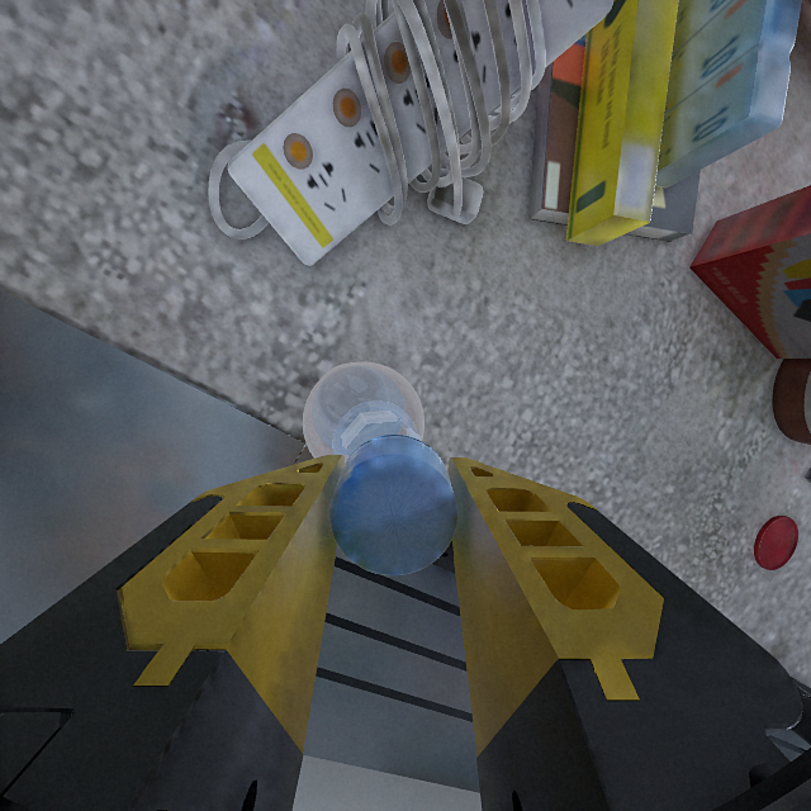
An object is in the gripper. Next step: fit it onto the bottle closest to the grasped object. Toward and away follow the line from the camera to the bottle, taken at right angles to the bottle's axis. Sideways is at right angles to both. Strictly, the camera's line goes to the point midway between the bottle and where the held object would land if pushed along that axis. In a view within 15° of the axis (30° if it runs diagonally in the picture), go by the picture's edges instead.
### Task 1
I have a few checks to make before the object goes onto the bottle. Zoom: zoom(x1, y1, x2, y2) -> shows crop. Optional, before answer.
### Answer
zoom(300, 360, 530, 590)
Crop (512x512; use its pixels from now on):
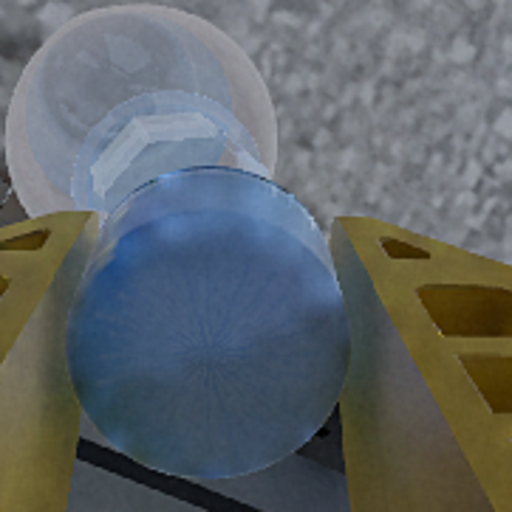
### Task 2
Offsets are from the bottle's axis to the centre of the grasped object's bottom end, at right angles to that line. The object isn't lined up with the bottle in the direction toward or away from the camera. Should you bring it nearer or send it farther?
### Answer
Nearer
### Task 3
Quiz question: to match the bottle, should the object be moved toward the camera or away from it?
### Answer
Toward it
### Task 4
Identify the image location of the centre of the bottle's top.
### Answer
(187, 216)
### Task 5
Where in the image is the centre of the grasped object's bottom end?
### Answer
(210, 281)
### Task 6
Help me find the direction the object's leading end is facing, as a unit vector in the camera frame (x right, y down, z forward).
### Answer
[-0.02, -0.15, 0.99]
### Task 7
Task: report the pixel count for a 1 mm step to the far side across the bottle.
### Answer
6.7
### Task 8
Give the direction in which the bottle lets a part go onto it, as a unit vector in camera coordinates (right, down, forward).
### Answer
[-0.23, -0.12, 0.97]
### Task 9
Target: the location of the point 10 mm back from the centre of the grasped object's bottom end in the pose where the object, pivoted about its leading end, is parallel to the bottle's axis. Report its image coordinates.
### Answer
(227, 312)
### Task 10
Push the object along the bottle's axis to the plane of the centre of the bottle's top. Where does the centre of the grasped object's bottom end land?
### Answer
(200, 261)
